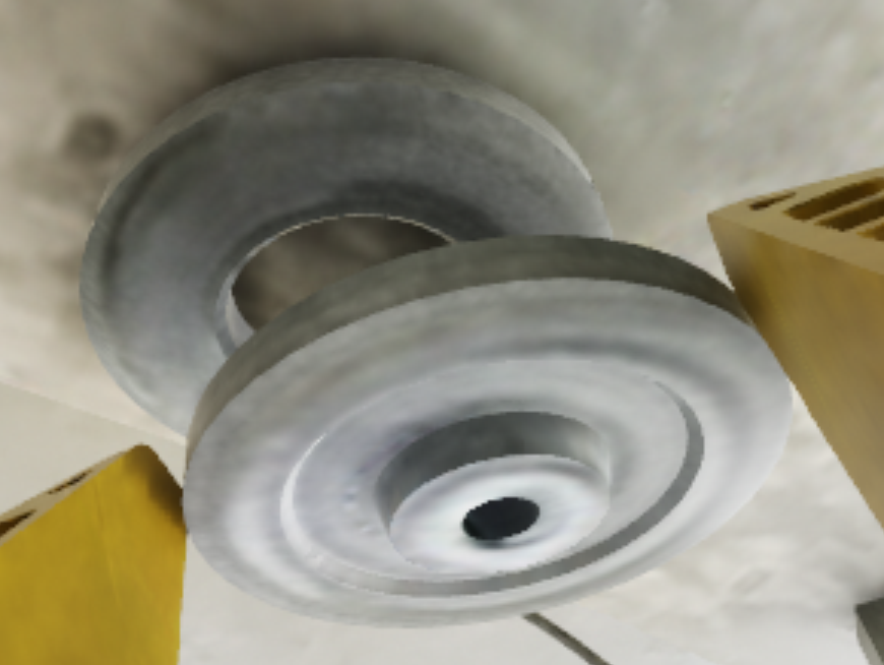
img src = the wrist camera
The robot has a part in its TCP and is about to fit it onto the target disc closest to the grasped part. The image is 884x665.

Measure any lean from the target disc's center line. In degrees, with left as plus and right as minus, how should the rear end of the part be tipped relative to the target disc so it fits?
+2°

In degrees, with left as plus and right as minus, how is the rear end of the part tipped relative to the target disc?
-2°

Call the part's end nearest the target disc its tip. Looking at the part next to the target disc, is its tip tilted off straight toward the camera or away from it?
Its tip is tilted off toward the camera.

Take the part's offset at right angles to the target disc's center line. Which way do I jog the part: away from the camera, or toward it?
toward

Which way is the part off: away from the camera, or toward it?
away

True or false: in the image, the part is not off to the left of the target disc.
True
